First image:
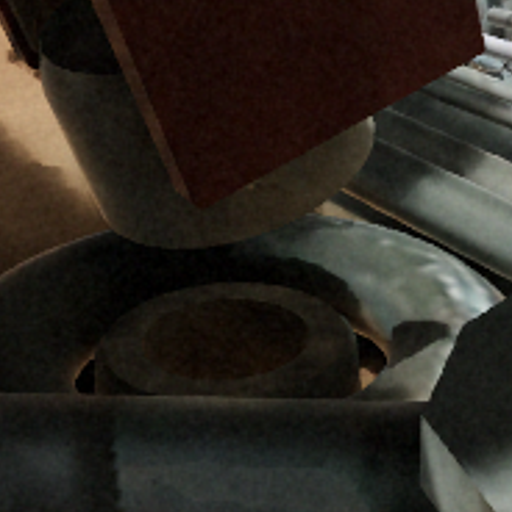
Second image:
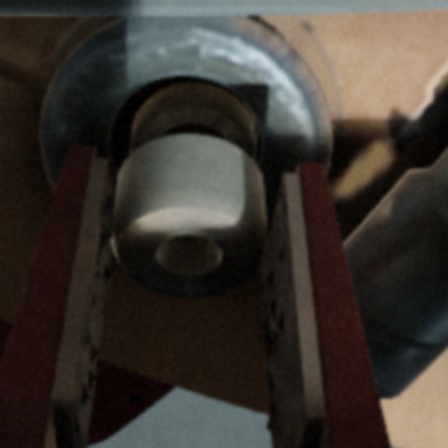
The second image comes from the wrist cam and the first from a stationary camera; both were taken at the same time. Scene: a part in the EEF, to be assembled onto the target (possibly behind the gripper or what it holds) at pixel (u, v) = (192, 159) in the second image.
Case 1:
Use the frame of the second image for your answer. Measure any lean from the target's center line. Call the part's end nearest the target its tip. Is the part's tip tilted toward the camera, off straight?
Yes.

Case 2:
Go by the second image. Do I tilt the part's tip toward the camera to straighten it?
No.

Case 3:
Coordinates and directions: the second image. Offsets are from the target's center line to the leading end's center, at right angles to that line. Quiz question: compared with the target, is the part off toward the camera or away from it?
Toward it
